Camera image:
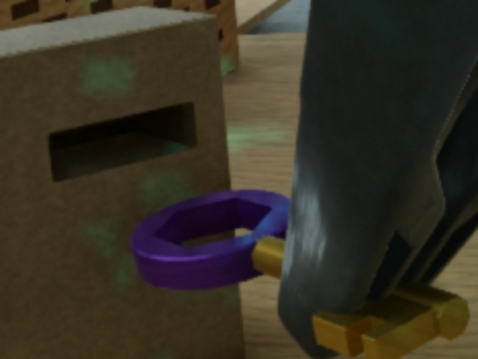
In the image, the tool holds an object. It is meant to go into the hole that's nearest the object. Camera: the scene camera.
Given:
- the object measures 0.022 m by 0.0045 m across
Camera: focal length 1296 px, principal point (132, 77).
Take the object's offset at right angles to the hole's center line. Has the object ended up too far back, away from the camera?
Yes
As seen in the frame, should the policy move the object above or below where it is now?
Above
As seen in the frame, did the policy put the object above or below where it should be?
Below
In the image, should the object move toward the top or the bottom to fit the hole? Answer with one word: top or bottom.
top
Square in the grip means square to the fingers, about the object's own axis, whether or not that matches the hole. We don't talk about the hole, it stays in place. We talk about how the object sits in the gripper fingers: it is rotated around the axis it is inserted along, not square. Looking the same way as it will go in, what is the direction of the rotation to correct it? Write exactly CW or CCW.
CW
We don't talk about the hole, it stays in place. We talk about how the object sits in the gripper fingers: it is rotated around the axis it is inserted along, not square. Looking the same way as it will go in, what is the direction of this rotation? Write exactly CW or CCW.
CCW
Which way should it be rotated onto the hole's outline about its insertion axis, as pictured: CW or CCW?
CW
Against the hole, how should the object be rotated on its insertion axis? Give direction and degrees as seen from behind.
Clockwise 8°
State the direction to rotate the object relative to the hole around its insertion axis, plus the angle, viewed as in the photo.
clockwise, 8°
